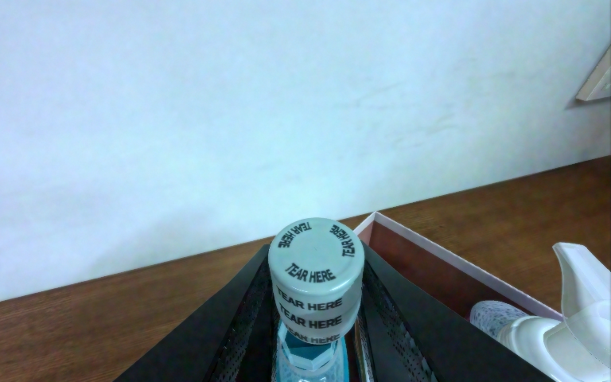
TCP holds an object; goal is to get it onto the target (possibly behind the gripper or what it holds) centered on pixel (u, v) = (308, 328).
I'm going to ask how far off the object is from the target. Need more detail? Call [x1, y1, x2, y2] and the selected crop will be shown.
[250, 182, 450, 382]
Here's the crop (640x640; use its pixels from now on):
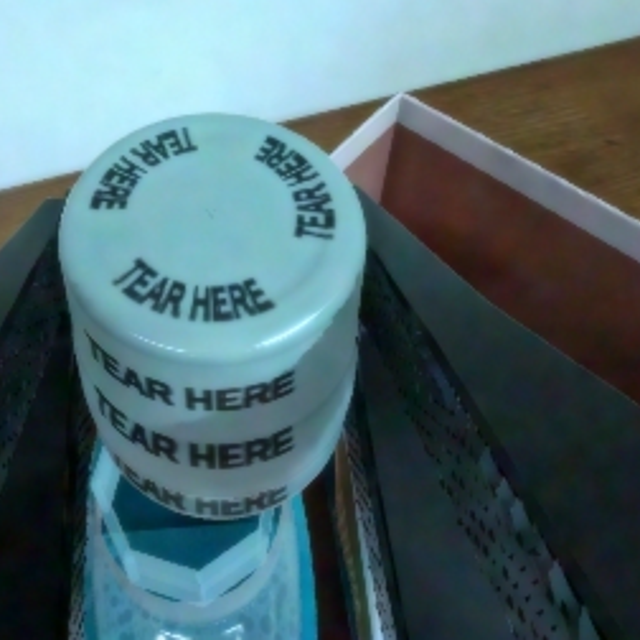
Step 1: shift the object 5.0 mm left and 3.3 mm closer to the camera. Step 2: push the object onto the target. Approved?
No. Swing the object's tail end 4° closer to the camera, pivoting on its bottom. Then make that move, and guide it straight on.
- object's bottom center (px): x=217, y=381
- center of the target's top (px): x=186, y=469
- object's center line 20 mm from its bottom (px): x=213, y=286
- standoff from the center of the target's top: 18.4 mm
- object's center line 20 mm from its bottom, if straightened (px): x=214, y=298
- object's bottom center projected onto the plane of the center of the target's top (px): x=219, y=440
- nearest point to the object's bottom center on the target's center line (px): x=180, y=412
